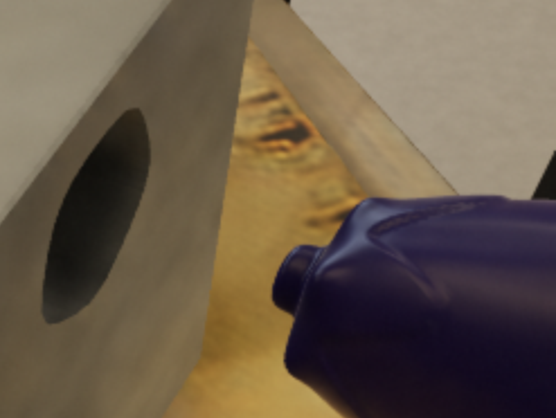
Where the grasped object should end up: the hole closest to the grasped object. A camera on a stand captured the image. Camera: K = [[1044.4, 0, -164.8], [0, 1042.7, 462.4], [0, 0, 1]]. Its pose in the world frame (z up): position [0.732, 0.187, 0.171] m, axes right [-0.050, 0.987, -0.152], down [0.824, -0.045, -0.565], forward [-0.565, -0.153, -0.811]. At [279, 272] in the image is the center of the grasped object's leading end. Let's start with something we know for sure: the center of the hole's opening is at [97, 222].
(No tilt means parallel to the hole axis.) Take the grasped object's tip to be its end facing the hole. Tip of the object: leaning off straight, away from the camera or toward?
Away

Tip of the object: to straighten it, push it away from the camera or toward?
Toward

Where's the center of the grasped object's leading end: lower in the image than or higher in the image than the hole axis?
higher

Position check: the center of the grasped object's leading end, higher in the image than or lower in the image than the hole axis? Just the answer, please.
higher

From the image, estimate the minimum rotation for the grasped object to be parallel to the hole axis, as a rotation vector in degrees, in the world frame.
[-2, 1, 1]

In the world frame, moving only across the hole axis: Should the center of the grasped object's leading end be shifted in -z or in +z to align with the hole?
-z

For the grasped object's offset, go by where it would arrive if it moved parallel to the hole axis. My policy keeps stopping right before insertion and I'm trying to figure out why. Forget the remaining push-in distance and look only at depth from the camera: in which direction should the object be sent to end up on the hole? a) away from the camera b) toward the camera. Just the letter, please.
a

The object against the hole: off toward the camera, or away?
toward the camera

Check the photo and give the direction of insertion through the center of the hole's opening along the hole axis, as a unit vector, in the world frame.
[-0.56, -0.83, 0.00]
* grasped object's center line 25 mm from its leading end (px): [535, 356]
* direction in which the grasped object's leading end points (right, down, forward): [-0.77, -0.41, 0.49]
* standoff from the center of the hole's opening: 21.5 mm
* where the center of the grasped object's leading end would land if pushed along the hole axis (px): [98, 209]
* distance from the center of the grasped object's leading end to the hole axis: 1.9 mm
